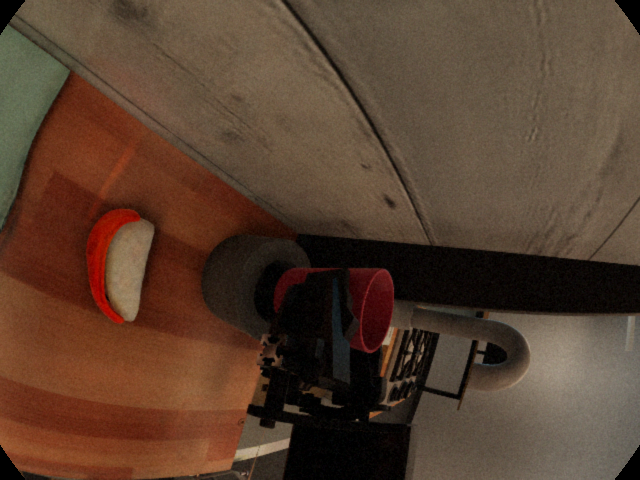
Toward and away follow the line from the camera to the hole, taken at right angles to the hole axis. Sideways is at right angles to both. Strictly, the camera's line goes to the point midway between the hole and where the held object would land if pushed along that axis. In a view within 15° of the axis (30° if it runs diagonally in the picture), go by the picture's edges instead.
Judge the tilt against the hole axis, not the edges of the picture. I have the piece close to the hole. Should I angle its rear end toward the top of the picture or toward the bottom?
Bottom
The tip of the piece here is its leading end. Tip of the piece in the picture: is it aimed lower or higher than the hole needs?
lower
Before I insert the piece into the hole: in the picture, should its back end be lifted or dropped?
Dropped
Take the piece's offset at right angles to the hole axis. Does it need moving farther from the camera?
Yes.
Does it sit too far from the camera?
No.
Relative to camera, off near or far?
Near
